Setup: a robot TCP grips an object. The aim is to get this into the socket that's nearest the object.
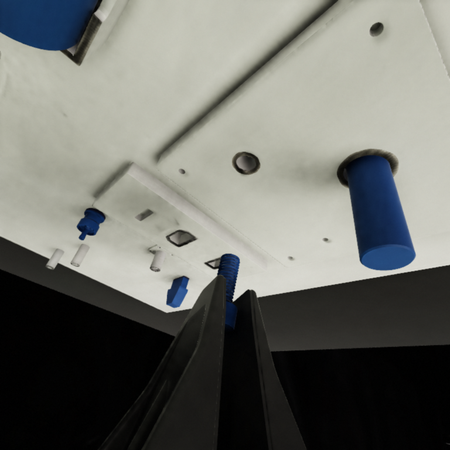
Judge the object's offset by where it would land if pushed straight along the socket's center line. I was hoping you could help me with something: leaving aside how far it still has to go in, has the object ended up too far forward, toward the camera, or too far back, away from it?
back
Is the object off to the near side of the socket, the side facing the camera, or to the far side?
far
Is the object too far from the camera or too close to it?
Too far from the camera, by 17.0 mm.
